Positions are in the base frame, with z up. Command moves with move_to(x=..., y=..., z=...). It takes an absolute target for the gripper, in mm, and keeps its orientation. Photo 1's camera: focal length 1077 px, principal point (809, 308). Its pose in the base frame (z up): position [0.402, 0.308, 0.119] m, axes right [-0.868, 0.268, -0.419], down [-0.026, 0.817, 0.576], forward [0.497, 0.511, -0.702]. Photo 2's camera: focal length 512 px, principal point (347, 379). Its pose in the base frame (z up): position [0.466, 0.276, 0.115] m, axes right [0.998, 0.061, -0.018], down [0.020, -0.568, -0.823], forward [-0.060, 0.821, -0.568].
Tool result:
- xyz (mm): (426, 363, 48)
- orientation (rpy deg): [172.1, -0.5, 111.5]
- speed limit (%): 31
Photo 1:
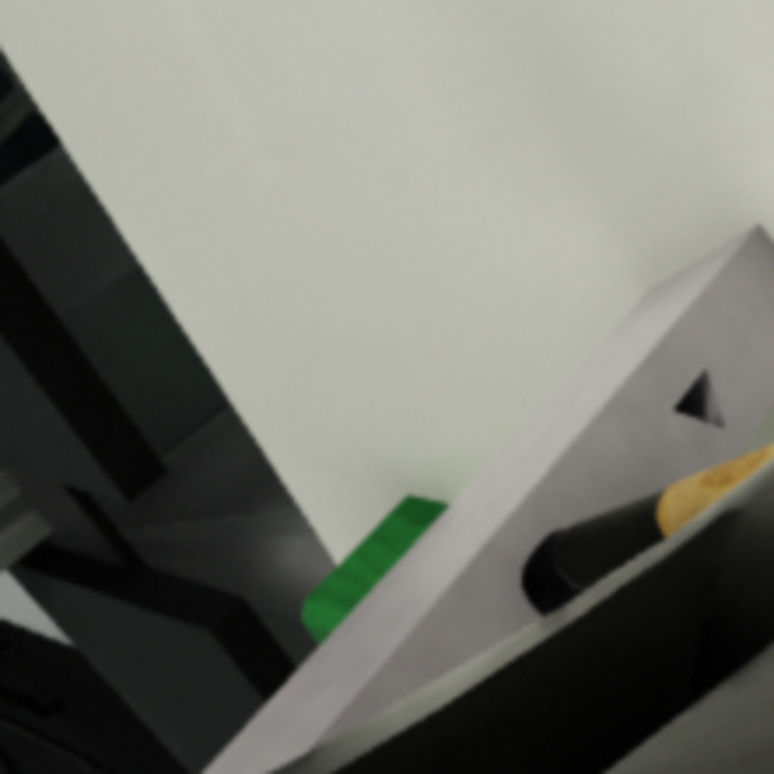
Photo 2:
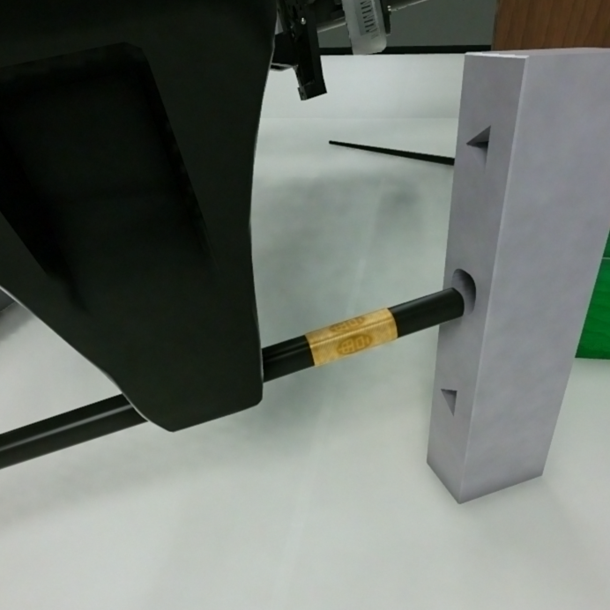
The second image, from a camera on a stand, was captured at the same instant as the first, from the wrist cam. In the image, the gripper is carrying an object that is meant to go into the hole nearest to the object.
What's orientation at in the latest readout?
[172.1, -0.5, 111.5]

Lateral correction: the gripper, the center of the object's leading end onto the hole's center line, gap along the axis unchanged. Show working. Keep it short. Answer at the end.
Now at (426, 363, 48)
Move by (-1, 1, 2)
x: 426 - 1 = 425
y: 363 + 1 = 364
z: 48 + 2 = 50
Final answer: move_to(x=425, y=364, z=50)
